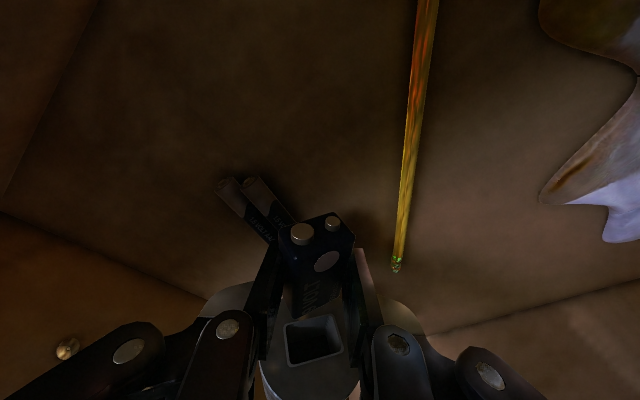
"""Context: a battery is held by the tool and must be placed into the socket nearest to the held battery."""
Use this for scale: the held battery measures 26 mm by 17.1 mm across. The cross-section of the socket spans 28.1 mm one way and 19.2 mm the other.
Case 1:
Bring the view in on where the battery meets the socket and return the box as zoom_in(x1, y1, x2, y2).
zoom_in(170, 160, 390, 380)
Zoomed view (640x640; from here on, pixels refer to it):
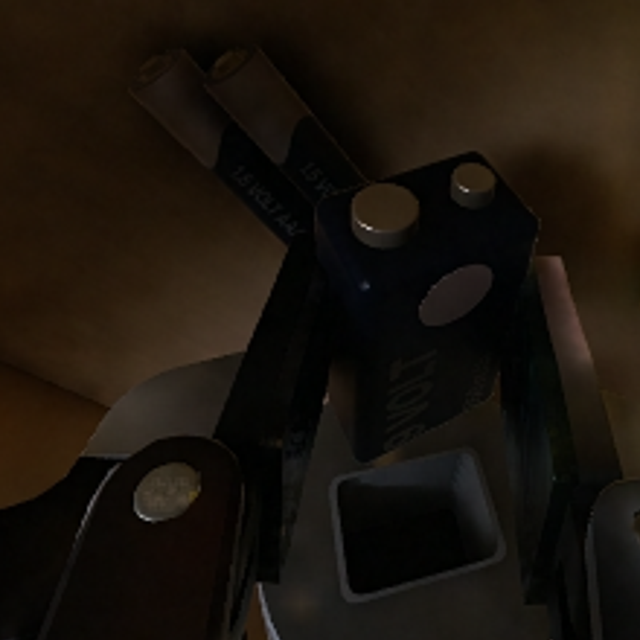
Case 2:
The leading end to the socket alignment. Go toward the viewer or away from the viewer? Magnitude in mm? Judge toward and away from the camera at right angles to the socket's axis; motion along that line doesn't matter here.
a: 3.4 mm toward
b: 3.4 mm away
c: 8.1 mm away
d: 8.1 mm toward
d
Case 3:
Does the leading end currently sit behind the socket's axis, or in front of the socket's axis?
behind
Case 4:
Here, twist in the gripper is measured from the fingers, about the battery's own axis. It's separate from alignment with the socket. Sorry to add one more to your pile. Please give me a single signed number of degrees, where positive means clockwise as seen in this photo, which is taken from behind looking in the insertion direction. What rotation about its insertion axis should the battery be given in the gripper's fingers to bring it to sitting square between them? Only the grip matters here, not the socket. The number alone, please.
31
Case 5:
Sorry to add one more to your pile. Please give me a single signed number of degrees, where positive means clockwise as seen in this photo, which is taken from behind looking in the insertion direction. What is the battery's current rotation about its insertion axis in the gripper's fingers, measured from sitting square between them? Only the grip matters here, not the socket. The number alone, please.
-31
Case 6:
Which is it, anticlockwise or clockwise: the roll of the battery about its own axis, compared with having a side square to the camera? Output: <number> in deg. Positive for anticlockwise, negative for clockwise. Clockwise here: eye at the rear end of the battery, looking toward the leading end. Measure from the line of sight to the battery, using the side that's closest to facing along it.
34
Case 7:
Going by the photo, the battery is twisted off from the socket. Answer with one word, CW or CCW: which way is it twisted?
CCW
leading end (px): [407, 390]
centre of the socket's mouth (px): [415, 517]
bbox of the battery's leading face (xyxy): [318, 323, 496, 472]
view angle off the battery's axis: 29°
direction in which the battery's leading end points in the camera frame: [-0.09, 0.79, 0.60]
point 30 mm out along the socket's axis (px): [432, 443]
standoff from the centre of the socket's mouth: 29.6 mm
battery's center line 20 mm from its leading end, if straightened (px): [418, 322]
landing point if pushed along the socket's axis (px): [395, 466]
